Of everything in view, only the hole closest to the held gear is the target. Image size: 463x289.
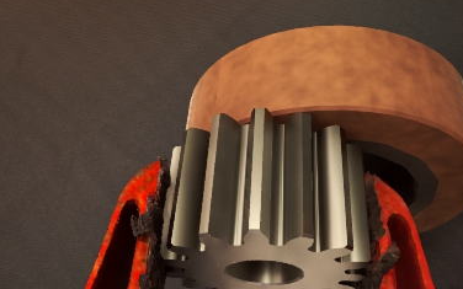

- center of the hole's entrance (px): [325, 195]
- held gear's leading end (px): [267, 163]
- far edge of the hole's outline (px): [321, 229]
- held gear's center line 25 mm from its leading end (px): [263, 272]
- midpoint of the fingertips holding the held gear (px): [267, 184]
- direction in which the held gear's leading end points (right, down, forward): [0.04, -0.84, 0.54]
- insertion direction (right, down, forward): [0.06, -0.84, 0.54]

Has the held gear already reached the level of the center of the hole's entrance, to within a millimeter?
yes
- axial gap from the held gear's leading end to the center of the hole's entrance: 0.5 mm
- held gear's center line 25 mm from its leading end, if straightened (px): [262, 272]
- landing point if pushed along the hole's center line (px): [267, 161]

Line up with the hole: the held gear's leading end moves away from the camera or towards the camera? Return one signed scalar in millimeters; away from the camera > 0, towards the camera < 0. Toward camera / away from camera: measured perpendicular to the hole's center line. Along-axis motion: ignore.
17.0

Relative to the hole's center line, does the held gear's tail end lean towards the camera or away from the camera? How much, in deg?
towards, 0.3 degrees

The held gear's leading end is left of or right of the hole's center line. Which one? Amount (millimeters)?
left, 13.9 mm
